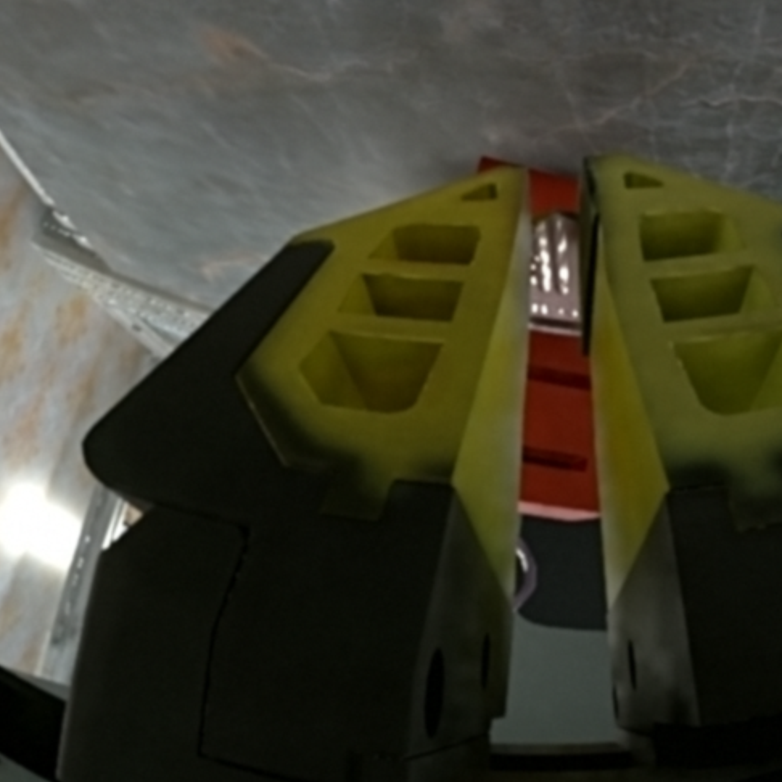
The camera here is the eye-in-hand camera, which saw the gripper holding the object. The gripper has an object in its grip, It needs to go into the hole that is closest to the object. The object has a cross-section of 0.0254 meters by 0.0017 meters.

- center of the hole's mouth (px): (543, 374)
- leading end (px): (561, 329)
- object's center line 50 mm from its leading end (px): (555, 215)
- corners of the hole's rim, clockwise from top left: (489, 354), (599, 377), (597, 392), (486, 369)
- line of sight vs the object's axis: 20.2°
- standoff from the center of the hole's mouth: 25 mm
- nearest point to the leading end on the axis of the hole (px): (570, 347)
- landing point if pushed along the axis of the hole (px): (536, 358)
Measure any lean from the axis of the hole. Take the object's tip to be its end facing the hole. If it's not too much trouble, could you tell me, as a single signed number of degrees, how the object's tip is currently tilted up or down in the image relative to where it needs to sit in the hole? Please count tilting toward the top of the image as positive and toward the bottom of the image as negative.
-2.4°
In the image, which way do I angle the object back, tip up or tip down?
Tip up
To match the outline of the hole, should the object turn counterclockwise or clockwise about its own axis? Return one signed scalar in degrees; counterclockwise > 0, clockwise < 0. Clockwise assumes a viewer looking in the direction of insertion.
1.1
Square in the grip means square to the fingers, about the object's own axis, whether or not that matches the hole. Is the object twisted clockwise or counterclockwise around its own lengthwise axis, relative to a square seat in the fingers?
clockwise
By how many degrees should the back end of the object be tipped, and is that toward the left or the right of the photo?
15.5°, toward the right.
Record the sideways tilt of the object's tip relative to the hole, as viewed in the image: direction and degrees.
Right, 15.5°
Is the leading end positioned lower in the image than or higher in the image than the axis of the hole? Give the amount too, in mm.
higher, 4 mm
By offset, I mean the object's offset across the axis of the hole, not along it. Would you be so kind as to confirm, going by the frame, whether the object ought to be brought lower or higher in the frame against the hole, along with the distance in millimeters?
Lower, 4 mm
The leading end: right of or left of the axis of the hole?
left
